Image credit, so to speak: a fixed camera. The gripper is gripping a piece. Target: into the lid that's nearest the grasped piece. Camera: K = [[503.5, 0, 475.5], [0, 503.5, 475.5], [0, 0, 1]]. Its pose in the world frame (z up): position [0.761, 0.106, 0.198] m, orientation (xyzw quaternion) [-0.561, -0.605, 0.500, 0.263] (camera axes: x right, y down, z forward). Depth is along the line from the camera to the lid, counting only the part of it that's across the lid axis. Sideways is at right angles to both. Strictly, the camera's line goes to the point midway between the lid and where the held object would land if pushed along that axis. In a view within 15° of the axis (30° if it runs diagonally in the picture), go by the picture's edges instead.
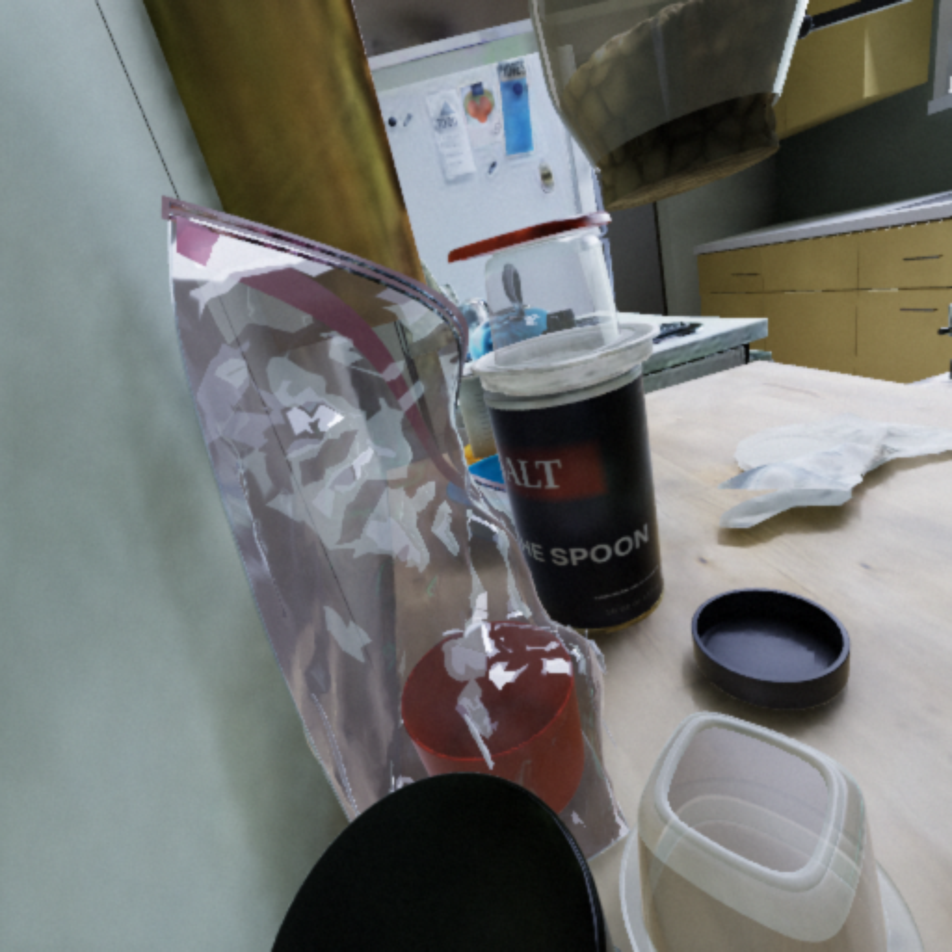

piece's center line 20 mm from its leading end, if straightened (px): [680, 117]
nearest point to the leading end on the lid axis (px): [744, 164]
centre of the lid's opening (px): [765, 629]
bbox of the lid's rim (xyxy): [696, 590, 843, 678]
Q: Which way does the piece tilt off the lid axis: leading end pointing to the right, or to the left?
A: right
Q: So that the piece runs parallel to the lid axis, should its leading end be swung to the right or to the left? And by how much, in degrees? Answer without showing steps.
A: 4 deg left
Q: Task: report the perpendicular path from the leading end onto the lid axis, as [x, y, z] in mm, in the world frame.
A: [7.8, 17.0, 0.0]
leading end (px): [686, 183]
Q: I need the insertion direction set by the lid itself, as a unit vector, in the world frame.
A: [0.00, 0.00, -1.00]
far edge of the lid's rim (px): [760, 590]
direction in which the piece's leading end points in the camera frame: [0.27, 0.92, 0.28]
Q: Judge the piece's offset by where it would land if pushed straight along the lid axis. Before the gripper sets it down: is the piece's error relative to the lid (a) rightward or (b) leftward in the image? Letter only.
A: b
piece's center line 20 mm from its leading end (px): [677, 120]
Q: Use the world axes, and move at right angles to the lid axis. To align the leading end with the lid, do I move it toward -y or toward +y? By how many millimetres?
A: 17.0 mm +y
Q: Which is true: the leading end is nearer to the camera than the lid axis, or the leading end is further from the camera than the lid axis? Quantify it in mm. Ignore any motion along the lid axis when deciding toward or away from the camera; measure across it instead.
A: 4.8 mm further
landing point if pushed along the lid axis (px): [722, 620]
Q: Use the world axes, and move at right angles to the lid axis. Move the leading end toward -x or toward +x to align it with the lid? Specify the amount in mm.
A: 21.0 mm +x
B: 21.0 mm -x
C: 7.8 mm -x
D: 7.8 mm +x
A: D
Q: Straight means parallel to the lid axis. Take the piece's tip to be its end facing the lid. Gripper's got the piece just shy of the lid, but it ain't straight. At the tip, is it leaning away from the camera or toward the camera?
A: Toward
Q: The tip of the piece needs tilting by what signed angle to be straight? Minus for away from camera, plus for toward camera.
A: -4°
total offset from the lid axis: 18.7 mm
